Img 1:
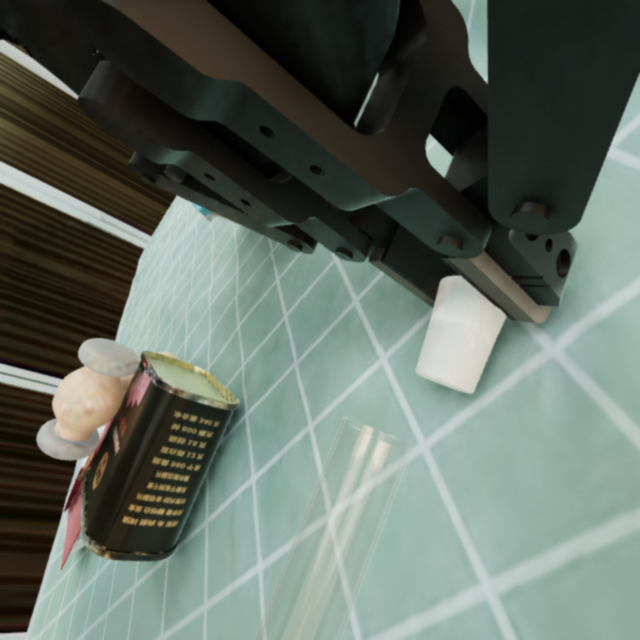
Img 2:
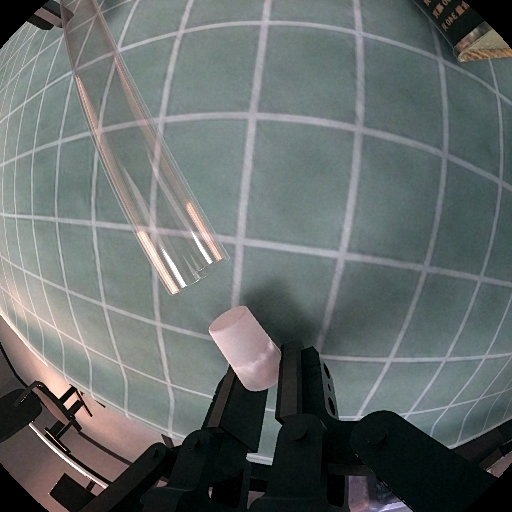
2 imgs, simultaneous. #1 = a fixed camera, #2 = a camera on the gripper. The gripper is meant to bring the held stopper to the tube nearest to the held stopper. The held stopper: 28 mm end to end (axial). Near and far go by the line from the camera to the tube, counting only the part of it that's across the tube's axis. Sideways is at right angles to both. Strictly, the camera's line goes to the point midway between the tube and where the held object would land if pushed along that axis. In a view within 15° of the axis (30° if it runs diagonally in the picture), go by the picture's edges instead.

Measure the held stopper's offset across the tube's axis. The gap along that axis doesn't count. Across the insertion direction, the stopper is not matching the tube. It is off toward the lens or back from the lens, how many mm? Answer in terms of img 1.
Back from the lens, 4 mm.
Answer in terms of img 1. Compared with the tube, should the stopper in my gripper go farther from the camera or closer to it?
It should go closer to the camera.
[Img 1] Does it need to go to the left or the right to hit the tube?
left
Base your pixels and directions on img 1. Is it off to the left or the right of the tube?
right
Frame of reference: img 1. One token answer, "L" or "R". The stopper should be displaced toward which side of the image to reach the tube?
L
